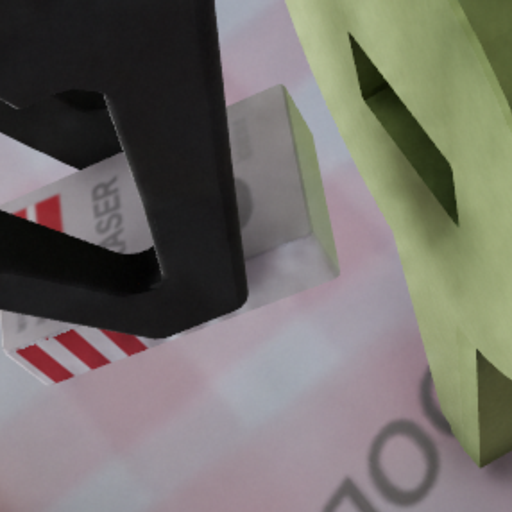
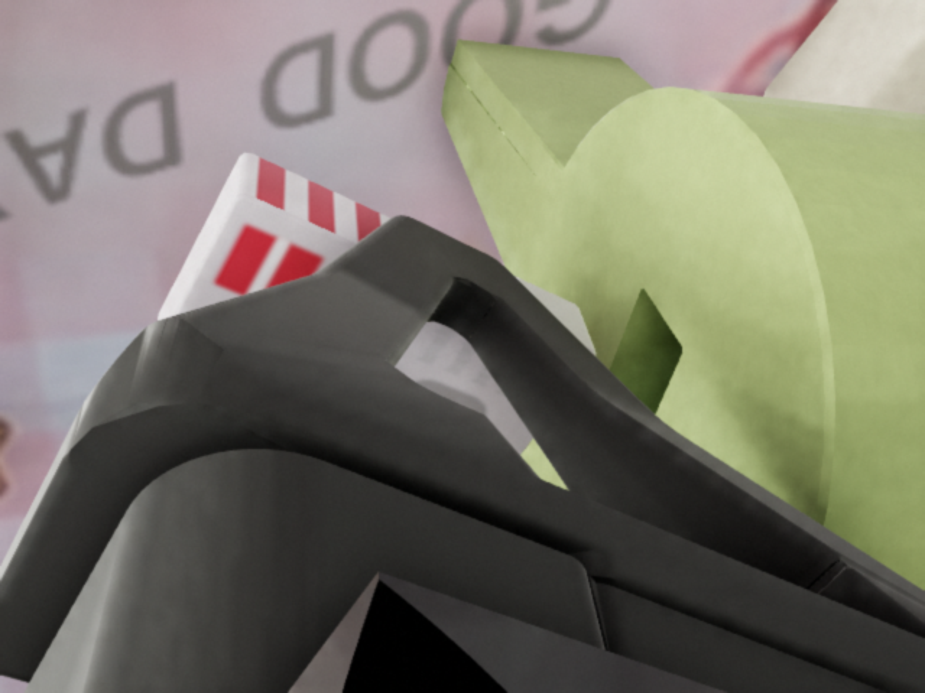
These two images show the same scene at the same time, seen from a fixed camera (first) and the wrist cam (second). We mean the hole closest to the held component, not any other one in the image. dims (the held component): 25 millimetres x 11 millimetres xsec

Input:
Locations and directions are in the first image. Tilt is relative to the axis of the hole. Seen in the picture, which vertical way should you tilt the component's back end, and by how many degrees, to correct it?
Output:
Down, 8°
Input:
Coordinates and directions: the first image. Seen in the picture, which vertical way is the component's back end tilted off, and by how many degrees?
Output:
Up, 8°
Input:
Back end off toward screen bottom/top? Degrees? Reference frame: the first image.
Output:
Toward screen top, 8°
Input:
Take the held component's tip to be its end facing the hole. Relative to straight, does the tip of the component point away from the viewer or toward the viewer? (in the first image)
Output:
toward
